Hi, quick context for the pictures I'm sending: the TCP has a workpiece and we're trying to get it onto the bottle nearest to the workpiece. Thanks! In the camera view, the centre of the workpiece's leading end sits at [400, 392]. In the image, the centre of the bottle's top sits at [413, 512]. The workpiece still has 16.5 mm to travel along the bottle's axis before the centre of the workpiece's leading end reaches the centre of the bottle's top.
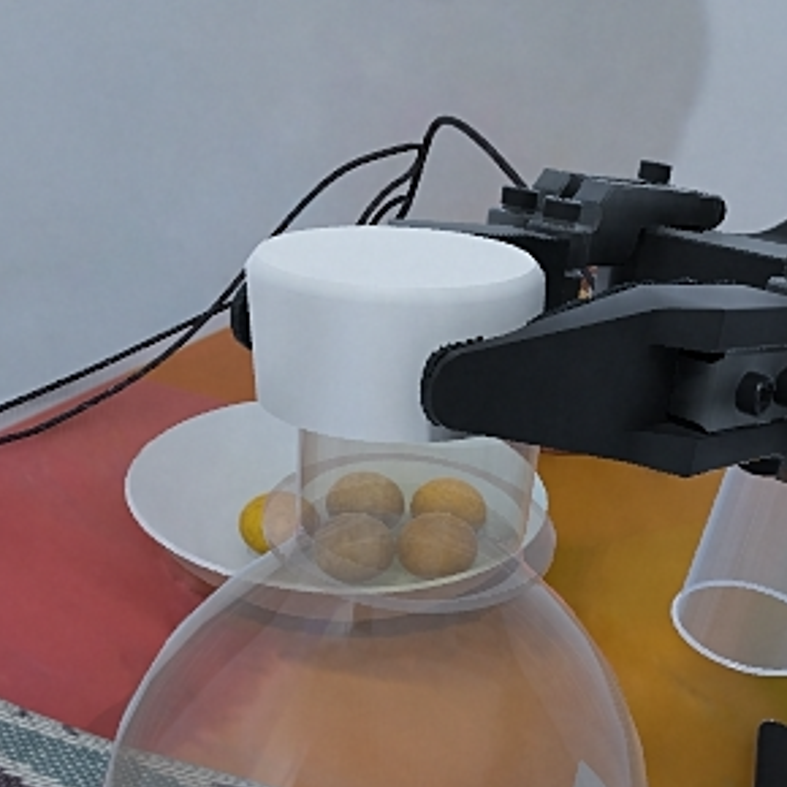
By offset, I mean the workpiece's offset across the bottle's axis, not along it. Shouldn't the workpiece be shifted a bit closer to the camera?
No

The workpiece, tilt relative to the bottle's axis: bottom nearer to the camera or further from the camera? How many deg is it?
Nearer, 4.6 deg

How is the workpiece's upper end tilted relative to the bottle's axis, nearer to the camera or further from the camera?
Further
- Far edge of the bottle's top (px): [417, 447]
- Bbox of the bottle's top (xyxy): [262, 446, 556, 592]
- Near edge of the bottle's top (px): [407, 592]
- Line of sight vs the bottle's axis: 60.8 deg
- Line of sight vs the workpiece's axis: 71.6 deg
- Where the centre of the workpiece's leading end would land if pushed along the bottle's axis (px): [390, 515]
